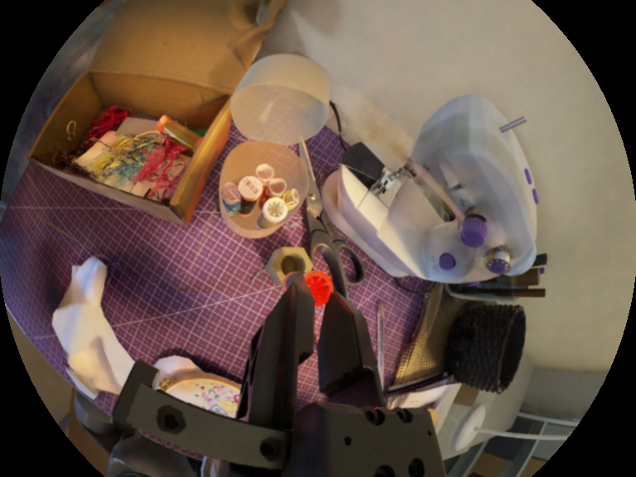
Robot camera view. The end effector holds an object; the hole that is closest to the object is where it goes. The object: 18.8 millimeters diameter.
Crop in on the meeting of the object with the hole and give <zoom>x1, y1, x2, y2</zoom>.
<zoom>260, 250, 360, 350</zoom>
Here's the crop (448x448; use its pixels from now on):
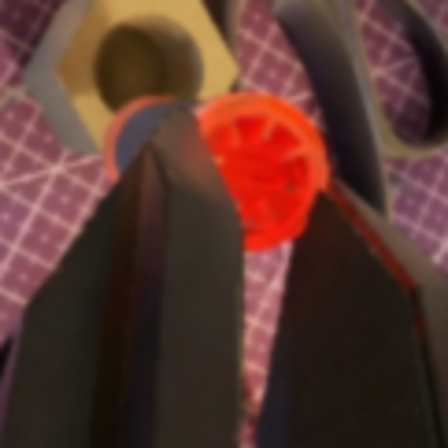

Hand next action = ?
Swing the object's back end 5.8° away from the viewer, pivoting on its leading end. Move the object 14.6 mm toward the top of the picture and 5.6 mm away from the viewer. Then slide it straight in.

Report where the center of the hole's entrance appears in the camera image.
(149, 70)

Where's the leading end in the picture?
(156, 151)

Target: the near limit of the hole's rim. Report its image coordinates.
(93, 69)

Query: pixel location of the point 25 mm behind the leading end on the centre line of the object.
(191, 159)

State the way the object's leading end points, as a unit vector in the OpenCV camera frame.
[-0.30, 0.15, 0.94]

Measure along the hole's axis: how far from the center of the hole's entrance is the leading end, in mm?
21.8 mm

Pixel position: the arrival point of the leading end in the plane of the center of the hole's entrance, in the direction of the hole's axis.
(122, 146)
